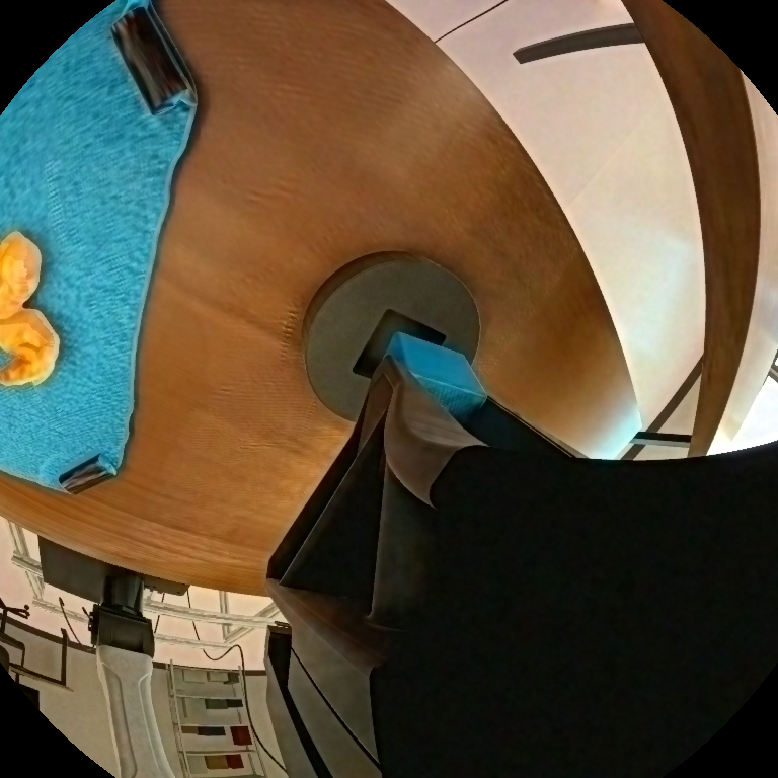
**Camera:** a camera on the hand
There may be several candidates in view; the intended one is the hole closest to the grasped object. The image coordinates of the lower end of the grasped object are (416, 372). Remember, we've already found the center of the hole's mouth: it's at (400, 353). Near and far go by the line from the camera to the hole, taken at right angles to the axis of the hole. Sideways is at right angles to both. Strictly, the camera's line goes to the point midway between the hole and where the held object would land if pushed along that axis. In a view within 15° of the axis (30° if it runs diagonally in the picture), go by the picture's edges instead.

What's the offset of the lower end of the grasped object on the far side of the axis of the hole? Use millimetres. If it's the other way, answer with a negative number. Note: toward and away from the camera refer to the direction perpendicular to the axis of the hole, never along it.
-3.8
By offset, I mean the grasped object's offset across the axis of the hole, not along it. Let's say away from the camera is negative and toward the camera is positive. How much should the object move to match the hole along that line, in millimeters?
-3.8 mm
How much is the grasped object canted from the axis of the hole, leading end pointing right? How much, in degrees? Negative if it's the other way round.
10
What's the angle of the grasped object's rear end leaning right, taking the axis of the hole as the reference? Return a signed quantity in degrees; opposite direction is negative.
-10
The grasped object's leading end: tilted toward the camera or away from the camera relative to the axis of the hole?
Away
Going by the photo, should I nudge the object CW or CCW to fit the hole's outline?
Nudge it 8° CW.
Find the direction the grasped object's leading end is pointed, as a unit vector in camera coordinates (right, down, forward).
[-0.10, -0.57, 0.82]
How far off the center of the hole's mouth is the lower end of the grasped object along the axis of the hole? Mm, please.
21.7 mm
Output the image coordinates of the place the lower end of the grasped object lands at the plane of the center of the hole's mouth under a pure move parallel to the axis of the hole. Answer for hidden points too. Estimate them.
(397, 347)
